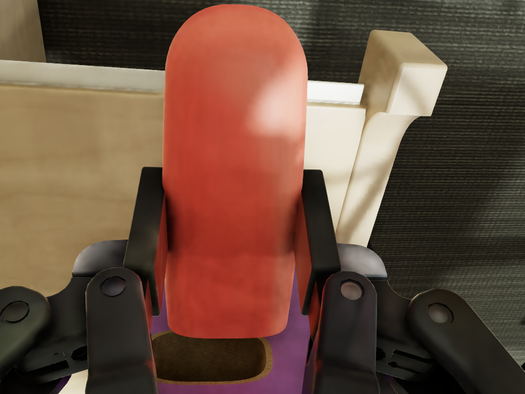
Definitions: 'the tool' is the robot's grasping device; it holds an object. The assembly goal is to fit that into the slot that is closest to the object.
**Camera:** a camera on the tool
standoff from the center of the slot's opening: 15.8 mm
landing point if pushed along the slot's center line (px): [226, 343]
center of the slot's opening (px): [206, 355]
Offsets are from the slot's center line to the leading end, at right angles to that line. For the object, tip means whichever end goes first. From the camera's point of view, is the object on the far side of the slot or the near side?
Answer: The far side
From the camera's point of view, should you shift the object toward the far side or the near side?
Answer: The near side
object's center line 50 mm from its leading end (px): [231, 205]
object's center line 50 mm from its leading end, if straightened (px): [235, 204]
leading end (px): [228, 316]
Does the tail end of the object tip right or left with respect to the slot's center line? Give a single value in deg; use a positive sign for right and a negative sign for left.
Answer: -1
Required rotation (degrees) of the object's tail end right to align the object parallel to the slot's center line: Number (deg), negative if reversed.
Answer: 1
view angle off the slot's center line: 35 degrees
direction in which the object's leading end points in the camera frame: [-0.06, 0.80, 0.60]
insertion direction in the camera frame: [-0.08, 0.81, 0.59]
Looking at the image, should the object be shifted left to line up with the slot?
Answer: Yes
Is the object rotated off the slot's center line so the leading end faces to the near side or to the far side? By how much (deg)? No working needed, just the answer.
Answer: far side, 1 degree
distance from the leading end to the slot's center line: 8.7 mm
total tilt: 1 degree
